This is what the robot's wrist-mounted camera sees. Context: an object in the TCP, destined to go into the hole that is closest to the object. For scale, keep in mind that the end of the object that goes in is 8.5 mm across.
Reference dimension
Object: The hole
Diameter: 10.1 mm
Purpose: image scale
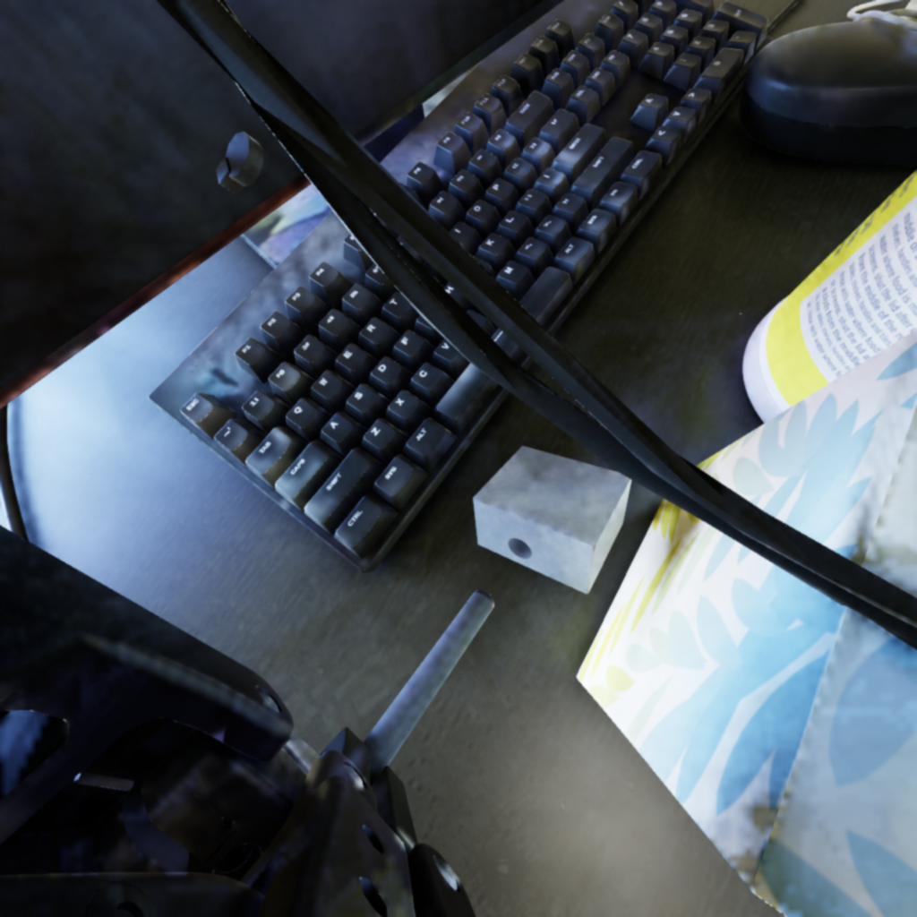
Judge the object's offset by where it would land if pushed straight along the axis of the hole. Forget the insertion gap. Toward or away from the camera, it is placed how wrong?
Too far away from the camera
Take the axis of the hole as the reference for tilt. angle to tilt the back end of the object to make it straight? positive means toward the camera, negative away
-4°
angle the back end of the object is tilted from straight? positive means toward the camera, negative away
+4°
